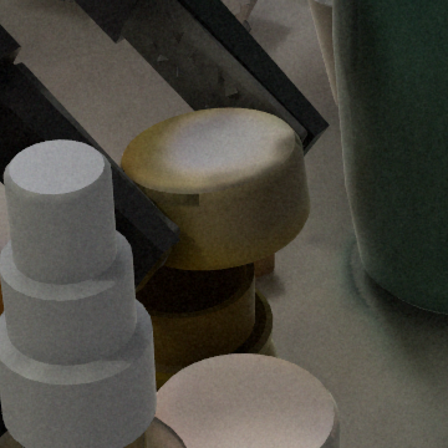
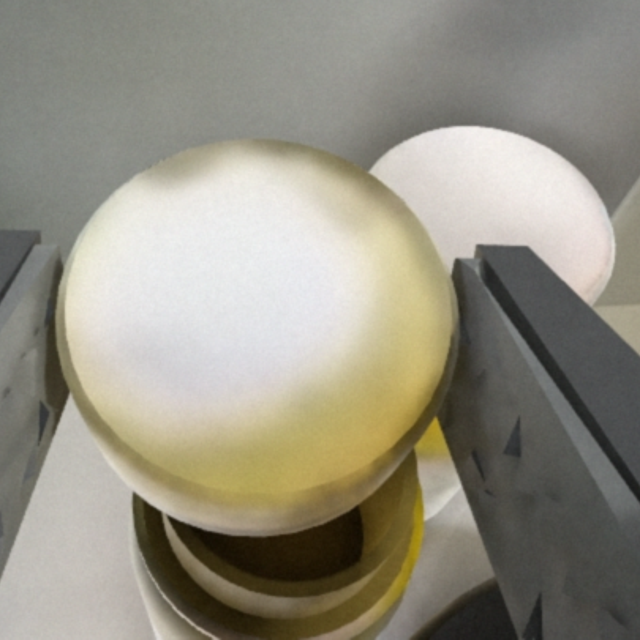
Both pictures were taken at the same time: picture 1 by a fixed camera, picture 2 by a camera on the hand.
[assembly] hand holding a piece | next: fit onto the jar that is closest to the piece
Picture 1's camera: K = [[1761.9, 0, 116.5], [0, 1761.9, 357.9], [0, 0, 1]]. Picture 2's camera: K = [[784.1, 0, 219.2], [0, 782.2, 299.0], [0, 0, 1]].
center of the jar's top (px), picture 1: (180, 271)
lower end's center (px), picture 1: (218, 222)
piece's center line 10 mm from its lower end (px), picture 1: (211, 171)
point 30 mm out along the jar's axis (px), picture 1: (173, 127)
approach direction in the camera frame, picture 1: [0.06, 0.76, 0.65]
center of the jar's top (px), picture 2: (286, 460)
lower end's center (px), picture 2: (251, 360)
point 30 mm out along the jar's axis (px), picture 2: (325, 304)
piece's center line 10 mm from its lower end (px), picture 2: (255, 320)
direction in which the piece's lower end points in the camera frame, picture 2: [0.00, 0.40, 0.92]
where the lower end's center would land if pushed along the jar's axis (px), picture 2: (246, 407)
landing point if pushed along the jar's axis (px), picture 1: (219, 270)

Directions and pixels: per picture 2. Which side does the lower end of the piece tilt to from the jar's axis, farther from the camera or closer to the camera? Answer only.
farther

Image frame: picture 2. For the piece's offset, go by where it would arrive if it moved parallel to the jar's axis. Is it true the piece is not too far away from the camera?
No

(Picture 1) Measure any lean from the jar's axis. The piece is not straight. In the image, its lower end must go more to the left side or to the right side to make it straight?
left

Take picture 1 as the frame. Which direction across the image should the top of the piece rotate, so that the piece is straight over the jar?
Right
